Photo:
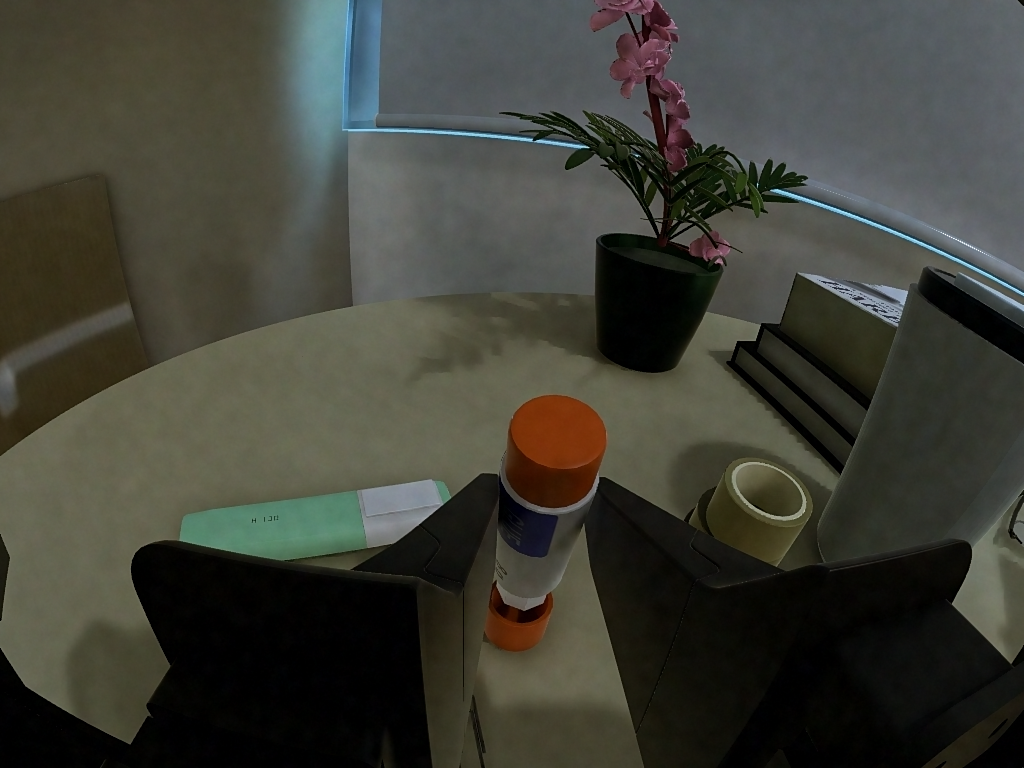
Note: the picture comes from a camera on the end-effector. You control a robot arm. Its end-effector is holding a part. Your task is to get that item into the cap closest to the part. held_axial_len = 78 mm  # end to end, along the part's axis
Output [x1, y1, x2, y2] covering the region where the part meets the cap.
[410, 400, 690, 680]
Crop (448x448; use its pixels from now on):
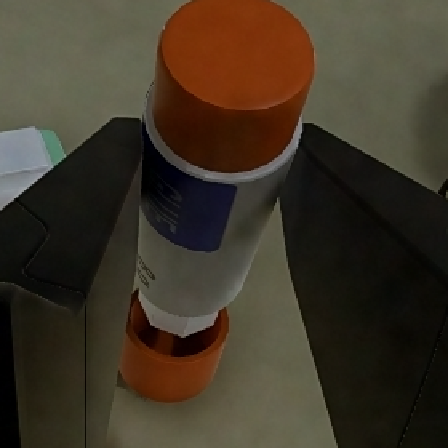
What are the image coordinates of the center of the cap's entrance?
(176, 318)
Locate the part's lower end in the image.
(181, 297)
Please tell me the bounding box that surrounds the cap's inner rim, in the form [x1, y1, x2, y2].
[130, 282, 221, 357]
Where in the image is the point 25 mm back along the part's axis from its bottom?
(193, 245)
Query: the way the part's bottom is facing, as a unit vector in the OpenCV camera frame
[-0.06, 0.71, 0.70]
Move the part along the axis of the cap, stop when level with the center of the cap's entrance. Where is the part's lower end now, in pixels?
(178, 310)
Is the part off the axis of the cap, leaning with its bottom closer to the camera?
no
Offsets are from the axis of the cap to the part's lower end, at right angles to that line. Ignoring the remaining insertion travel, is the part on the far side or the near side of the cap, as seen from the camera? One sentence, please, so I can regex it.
It is on the far side.
